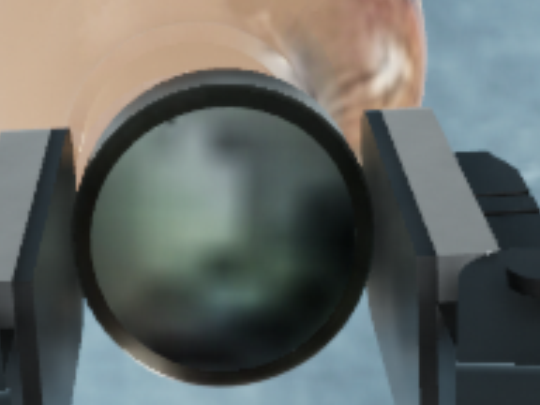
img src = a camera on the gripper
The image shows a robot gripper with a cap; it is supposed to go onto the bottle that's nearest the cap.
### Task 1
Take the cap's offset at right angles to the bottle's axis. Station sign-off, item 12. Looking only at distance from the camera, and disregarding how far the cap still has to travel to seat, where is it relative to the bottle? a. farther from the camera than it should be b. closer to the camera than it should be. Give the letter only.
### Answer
b
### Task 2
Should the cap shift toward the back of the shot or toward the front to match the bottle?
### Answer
Toward the back
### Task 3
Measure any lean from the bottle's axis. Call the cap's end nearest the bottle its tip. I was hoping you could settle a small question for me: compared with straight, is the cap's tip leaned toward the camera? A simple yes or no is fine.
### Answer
No
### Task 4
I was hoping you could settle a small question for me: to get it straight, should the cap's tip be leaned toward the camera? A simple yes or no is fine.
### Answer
Yes
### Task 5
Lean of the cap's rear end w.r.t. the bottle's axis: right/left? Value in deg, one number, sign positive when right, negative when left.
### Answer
-1
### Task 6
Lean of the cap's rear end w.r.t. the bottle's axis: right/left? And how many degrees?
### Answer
1° left
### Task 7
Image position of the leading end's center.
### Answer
(221, 207)
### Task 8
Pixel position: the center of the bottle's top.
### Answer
(192, 185)
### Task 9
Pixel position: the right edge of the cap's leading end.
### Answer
(364, 208)
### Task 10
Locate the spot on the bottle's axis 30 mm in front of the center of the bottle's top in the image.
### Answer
(189, 307)
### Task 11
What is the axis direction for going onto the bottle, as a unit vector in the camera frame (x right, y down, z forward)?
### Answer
[-0.01, -0.23, 0.97]
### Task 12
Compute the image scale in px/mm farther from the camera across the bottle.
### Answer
8.5
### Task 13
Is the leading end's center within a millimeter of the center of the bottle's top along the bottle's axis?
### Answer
No
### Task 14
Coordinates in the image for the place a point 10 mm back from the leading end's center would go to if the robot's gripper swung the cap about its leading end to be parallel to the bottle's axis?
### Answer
(222, 246)
